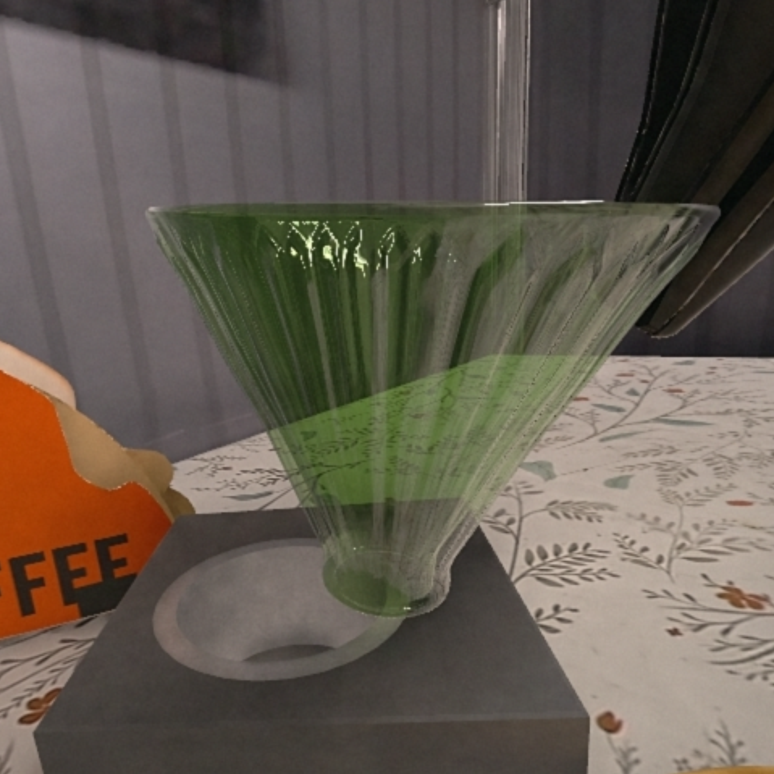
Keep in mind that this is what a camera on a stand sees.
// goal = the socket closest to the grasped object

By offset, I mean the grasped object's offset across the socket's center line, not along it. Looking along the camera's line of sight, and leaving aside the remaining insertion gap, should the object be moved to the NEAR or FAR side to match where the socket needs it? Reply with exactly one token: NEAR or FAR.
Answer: FAR
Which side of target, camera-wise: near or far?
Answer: Near.
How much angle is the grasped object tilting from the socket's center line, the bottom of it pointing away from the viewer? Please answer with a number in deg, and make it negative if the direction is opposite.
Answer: +5
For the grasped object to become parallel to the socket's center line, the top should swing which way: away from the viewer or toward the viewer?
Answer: away
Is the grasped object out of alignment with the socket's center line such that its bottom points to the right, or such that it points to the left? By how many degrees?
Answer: left, 6°
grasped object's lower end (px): (384, 579)
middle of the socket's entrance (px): (281, 594)
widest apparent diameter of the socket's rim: 212 px
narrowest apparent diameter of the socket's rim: 113 px
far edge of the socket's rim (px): (285, 547)
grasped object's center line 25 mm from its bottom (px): (390, 484)
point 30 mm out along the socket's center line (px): (268, 479)
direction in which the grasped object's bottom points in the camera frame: [0.00, 0.93, 0.36]
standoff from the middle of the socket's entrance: 0.0033 m
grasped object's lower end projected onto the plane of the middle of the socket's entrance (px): (385, 591)
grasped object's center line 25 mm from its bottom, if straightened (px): (378, 480)
